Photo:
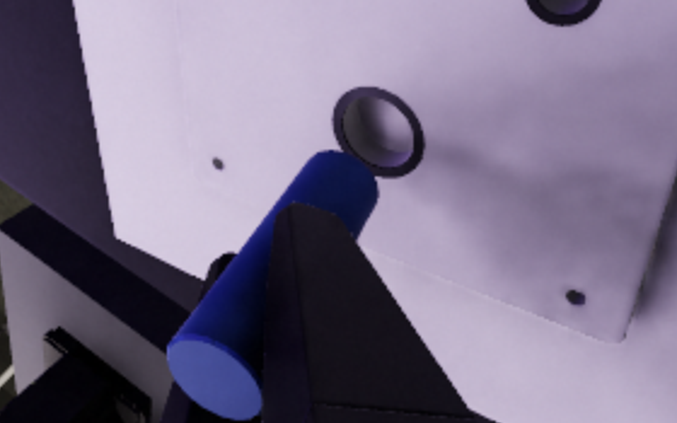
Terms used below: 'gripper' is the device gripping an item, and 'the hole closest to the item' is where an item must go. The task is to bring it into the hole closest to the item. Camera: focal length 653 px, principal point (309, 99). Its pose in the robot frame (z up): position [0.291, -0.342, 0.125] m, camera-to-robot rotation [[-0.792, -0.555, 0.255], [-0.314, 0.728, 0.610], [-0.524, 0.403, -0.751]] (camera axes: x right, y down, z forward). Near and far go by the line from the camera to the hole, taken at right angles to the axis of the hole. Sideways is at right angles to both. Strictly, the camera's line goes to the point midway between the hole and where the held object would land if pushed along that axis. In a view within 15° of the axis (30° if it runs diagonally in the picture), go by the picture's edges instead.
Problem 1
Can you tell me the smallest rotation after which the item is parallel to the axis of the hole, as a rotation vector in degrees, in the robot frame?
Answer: [-1, 8, 0]
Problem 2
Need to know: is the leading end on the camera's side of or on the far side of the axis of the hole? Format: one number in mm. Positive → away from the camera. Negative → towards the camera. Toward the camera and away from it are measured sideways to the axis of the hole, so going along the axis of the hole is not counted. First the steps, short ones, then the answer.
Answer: Leading end at (341, 183), hole at (376, 133)
Gap along the axis ≈ 15.3 mm
Pushed straight in, it lands at (375, 148)
Its miss has a component of 11.2 px away from the camera
Scale that way ≈ 3.59 px/mm
Offset = 11.2 / 3.59 = 3.1 mm
Final answer: +3.1
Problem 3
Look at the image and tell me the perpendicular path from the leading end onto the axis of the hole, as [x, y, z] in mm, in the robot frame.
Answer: [1.3, -3.5, 0.0]
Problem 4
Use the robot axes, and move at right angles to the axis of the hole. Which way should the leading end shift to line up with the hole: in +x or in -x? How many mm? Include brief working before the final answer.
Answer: Move right ≈ -2.1 mm, along [-0.98, 0.22, 0.00]
Move away from the camera ≈ -3.1 mm, along [0.22, 0.98, 0.00]
x: -2.1 × -0.98 + -3.1 × 0.22 = 1.4 mm
Final answer: +x, 1.4 mm
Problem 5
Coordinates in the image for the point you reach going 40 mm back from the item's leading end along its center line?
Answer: (244, 332)
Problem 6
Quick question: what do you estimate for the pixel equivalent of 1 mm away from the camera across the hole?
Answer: 3.6
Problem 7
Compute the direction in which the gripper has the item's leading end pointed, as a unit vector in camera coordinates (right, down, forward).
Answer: [0.40, -0.46, 0.79]
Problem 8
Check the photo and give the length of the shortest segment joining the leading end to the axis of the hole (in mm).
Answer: 3.7 mm
